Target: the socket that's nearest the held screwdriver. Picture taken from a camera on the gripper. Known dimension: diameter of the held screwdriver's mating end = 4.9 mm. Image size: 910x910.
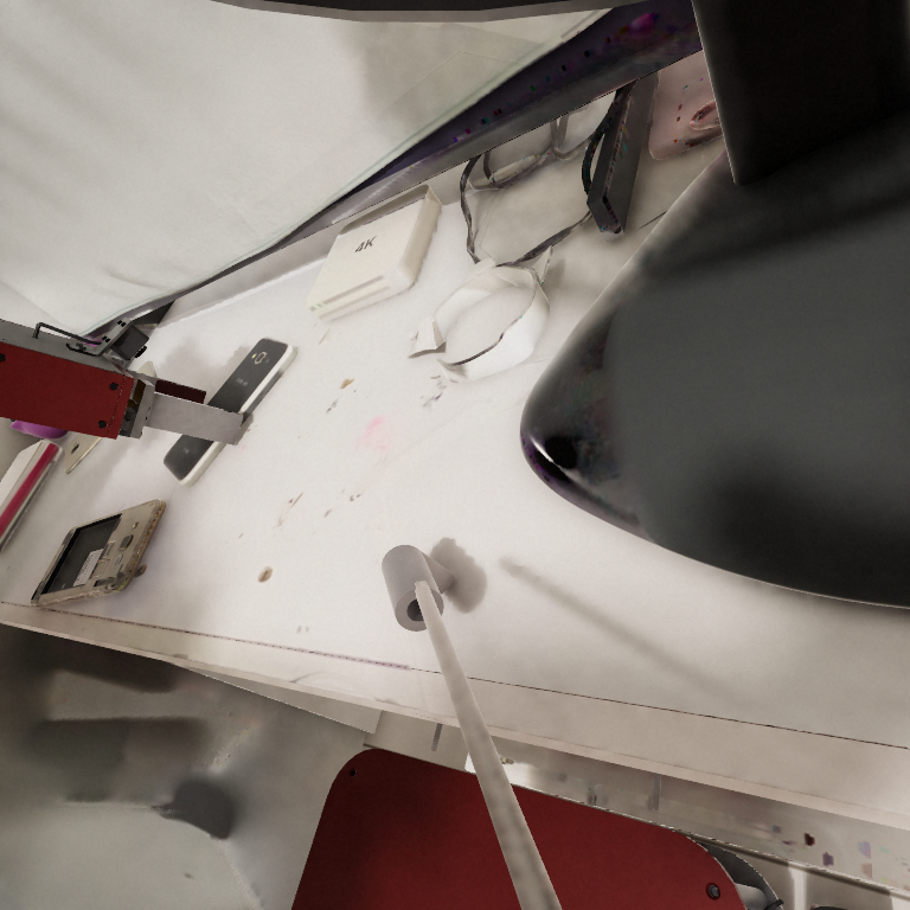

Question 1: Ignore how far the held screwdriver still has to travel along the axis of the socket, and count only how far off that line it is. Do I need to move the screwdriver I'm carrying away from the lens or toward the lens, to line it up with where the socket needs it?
I need to move it away from the lens.
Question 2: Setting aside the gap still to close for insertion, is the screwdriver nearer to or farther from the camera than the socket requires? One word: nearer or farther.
nearer
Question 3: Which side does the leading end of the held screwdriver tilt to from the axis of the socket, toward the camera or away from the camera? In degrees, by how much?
Away, 10°
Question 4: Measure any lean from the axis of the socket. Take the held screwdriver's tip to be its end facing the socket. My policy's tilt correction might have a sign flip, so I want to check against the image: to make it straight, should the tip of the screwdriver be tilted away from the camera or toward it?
The tip should be tilted toward the camera.
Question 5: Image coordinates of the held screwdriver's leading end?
[419, 582]
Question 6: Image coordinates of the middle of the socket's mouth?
[419, 609]
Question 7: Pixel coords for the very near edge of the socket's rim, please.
[415, 599]
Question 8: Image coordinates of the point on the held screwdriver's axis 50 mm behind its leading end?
[444, 651]
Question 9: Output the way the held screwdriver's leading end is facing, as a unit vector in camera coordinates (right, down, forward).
[-0.19, -0.13, 0.97]
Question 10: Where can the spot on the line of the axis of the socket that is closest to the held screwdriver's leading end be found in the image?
[427, 629]
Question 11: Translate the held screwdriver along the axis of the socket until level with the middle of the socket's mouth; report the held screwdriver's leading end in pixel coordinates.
[411, 564]
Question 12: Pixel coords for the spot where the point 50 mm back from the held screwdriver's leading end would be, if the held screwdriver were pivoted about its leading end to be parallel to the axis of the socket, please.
[457, 679]
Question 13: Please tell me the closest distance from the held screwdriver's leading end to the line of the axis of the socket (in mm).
18.9 mm
